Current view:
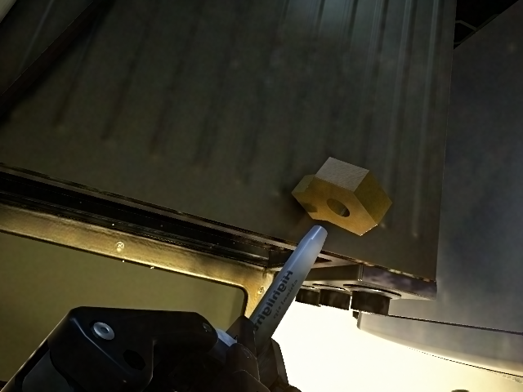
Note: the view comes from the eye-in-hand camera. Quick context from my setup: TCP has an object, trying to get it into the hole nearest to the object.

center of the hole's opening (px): (337, 207)
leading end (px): (320, 230)
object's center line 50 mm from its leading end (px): (277, 299)
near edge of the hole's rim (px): (341, 202)
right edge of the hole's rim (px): (349, 215)
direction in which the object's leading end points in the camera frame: [0.53, -0.66, 0.53]
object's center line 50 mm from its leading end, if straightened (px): (269, 299)
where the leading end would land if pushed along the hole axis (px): (336, 208)
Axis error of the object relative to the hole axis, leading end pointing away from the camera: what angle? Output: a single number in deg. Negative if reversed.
10.9
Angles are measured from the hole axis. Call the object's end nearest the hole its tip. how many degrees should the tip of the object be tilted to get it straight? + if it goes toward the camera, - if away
+10.9°
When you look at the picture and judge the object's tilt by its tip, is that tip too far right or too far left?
The tip is too far left.
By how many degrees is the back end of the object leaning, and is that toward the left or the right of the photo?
3.5°, toward the right.
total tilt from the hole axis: 11.5 degrees
